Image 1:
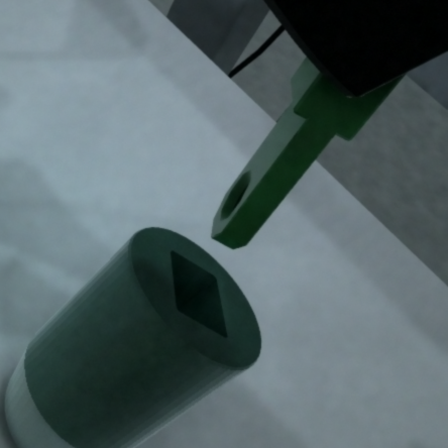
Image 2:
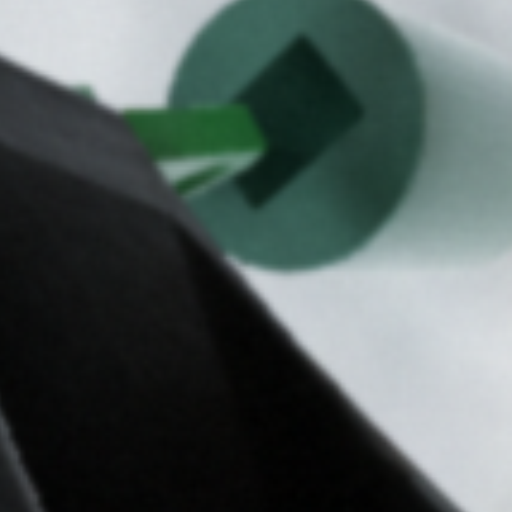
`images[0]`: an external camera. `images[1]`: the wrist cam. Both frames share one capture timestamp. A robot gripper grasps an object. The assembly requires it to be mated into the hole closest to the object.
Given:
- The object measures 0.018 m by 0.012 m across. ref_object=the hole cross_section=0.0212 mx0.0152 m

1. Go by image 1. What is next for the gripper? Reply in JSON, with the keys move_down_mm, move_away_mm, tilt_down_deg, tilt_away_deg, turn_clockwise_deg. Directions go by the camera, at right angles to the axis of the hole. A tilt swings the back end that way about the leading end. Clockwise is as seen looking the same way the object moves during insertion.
{"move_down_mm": 6.1, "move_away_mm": -0.1, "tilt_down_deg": 9, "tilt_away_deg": 7, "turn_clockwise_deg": -13}
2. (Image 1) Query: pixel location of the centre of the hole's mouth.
(197, 292)
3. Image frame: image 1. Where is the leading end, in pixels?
(223, 234)
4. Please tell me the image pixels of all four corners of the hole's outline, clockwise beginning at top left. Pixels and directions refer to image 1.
(170, 248), (216, 276), (228, 339), (176, 309)
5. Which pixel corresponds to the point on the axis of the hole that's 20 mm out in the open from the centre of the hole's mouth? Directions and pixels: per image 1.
(259, 239)
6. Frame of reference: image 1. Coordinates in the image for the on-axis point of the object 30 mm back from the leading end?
(304, 127)
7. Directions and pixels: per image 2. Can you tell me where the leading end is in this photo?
(216, 156)
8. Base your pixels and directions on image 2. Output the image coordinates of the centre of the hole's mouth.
(278, 122)
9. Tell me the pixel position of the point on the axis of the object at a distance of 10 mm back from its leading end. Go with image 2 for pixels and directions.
(176, 162)
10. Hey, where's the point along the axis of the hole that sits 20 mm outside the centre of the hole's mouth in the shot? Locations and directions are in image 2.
(189, 103)
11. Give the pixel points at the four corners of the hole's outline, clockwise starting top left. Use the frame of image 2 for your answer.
(200, 130), (302, 31), (368, 113), (254, 213)
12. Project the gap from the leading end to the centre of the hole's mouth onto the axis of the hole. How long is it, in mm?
14.7 mm
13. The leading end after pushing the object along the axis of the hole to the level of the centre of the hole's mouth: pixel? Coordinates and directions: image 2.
(280, 166)
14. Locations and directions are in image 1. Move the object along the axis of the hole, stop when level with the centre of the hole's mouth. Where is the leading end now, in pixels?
(180, 272)
